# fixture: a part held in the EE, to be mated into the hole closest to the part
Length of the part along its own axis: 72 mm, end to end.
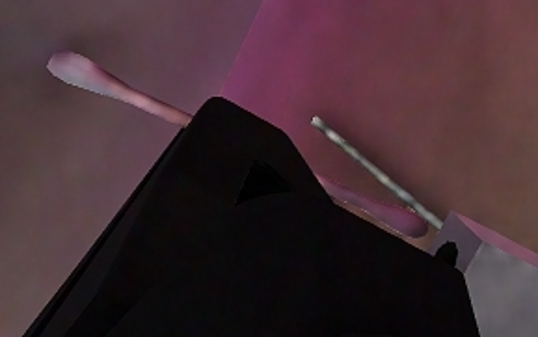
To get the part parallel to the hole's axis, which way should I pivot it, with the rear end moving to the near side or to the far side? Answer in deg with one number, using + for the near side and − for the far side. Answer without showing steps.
-11
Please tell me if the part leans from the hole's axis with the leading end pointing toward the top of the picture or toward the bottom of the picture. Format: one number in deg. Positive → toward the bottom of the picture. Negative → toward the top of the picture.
-2
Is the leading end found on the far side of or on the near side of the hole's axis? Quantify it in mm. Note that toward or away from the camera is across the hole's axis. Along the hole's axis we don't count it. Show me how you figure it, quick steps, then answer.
Leading end at (425, 231), hole at (443, 263)
Gap along the axis ≈ 0.4 mm
Pushed straight in, it lands at (427, 232)
Its miss has a component of 26.7 px to the far side
Scale that way ≈ 2.96 px/mm
Offset = 26.7 / 2.96 = 9.0 mm
So: 9.0 mm to the far side
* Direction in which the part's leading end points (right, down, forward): [0.76, 0.44, 0.48]
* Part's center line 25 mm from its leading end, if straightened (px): (302, 169)
